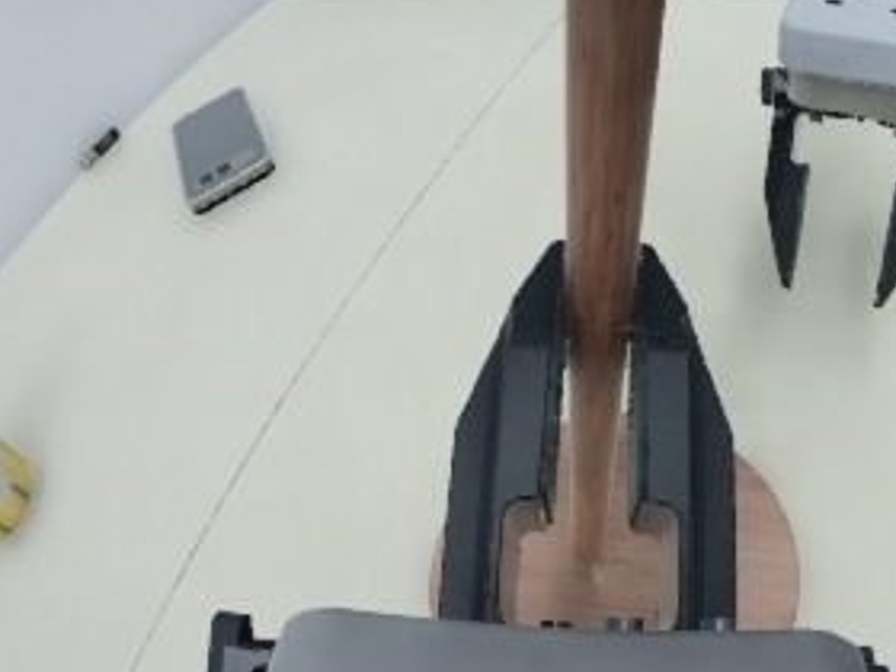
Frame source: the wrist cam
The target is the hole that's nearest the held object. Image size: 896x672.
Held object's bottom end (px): (587, 550)
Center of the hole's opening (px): (609, 572)
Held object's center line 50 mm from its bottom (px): (590, 502)
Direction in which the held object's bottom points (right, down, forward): [-0.04, 0.56, 0.83]
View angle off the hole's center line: 19°
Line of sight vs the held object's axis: 17°
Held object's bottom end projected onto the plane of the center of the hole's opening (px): (593, 565)

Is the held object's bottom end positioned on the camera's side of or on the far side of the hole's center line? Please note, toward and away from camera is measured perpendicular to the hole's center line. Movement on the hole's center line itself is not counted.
Far side

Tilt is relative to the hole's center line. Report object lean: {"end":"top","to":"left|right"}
{"end":"top","to":"right"}

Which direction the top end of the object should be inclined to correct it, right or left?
It should be inclined to the left.
